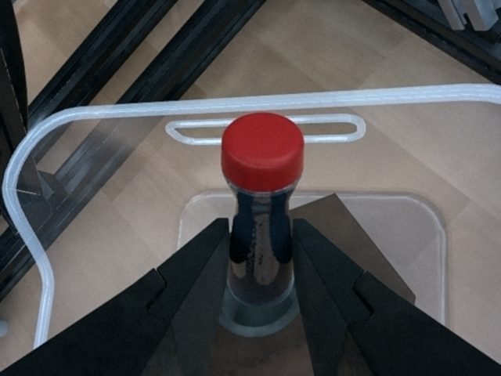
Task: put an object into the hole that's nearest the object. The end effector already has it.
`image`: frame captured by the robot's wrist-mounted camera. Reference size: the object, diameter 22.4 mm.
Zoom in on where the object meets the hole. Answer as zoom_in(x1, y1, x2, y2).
zoom_in(120, 30, 430, 340)
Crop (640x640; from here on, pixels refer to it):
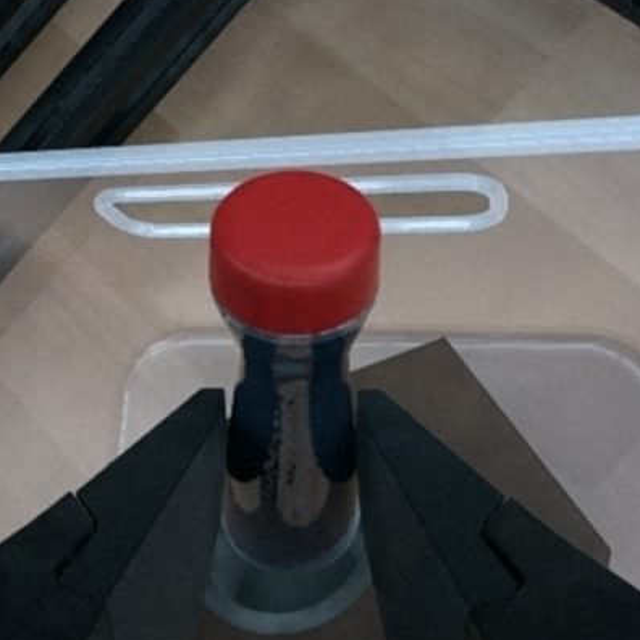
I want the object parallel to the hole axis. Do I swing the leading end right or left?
right
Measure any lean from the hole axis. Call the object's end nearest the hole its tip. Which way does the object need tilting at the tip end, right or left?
Right
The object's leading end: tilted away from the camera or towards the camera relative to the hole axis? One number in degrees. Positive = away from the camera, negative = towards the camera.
10
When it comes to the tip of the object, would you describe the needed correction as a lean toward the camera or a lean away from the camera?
Toward
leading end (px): (290,511)
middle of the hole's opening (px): (283,537)
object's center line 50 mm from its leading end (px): (293,303)
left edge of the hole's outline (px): (206,562)
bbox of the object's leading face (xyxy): [221, 452, 358, 577]
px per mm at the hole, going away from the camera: 5.0
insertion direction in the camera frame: [0.19, 0.73, 0.65]
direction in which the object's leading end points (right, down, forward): [0.01, 0.65, 0.76]
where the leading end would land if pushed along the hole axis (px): (297,535)
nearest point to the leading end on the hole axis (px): (275,514)
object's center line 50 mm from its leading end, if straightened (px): (219,272)
